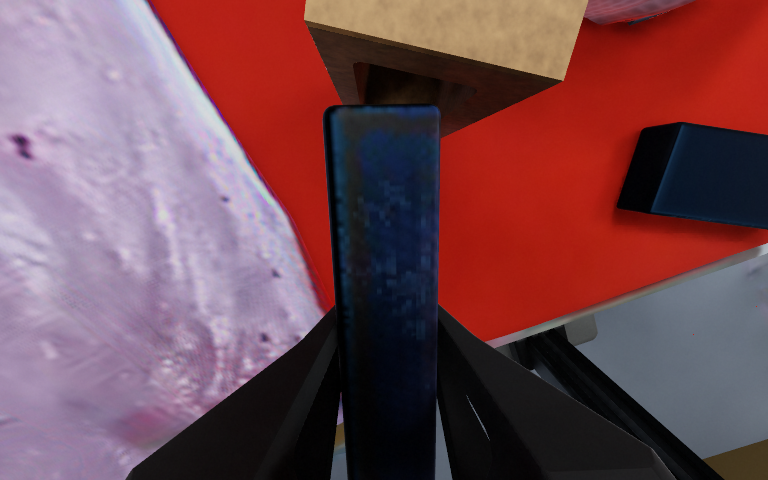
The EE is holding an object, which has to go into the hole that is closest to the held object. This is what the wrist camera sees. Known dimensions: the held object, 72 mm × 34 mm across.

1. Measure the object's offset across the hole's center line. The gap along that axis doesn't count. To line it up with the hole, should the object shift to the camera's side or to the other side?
the other side
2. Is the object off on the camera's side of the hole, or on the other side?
the camera's side
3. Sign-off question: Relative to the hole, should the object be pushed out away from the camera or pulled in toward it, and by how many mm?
Out away from the camera, 5.7 mm
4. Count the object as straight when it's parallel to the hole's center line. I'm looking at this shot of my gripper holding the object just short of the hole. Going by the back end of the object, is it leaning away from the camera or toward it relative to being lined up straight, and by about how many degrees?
Toward the camera, 2°
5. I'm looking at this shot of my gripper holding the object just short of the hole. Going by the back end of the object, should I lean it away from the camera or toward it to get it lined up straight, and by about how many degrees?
Away from the camera, 2°
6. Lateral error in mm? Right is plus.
-8.3 mm
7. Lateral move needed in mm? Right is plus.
8.3 mm
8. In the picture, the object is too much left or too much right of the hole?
Too much left
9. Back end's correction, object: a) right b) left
b
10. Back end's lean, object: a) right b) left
a
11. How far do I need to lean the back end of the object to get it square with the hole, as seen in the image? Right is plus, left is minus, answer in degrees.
-12°
